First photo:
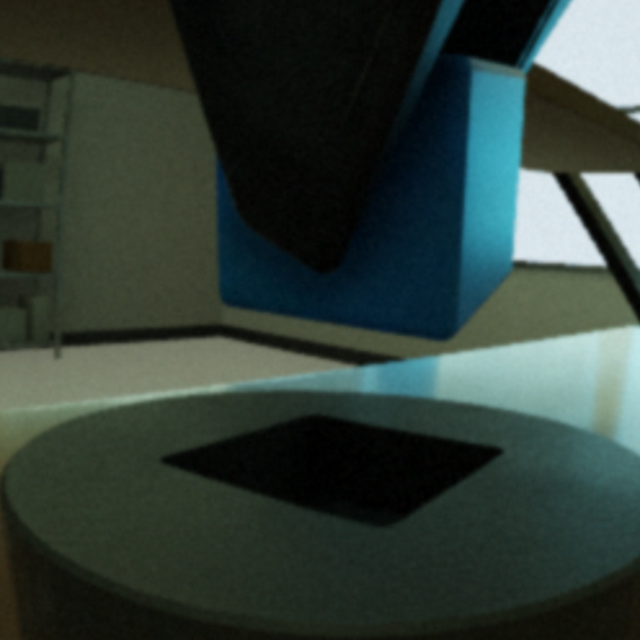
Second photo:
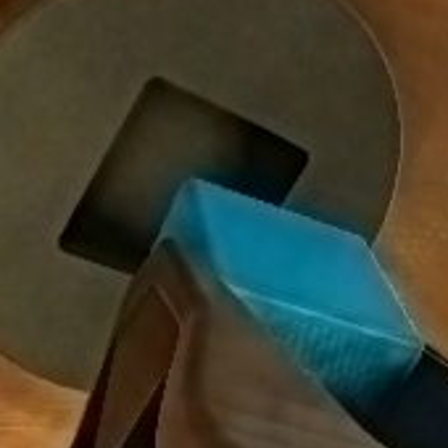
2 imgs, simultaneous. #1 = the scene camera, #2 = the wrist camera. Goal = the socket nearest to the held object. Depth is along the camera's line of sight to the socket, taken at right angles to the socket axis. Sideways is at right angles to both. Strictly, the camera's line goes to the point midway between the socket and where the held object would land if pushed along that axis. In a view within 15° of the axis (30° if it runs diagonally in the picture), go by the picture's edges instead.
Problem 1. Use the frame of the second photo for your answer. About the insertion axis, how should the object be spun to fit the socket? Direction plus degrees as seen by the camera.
CW 8°
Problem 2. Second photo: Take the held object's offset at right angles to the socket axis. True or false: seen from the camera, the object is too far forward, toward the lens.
False
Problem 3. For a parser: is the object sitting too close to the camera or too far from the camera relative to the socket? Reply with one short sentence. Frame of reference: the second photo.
It is too far from the camera.
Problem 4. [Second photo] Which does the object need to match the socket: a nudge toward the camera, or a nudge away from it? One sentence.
It needs a nudge toward the camera.
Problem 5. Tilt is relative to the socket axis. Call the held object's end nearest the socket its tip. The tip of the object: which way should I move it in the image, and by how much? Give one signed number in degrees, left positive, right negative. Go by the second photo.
10°
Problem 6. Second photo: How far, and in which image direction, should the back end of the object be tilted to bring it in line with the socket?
10° to the right
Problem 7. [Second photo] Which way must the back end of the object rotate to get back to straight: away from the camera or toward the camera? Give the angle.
Away from the camera, 9°
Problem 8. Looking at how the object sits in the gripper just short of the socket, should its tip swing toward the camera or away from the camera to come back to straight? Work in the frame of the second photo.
Its tip should swing 9° toward the camera.
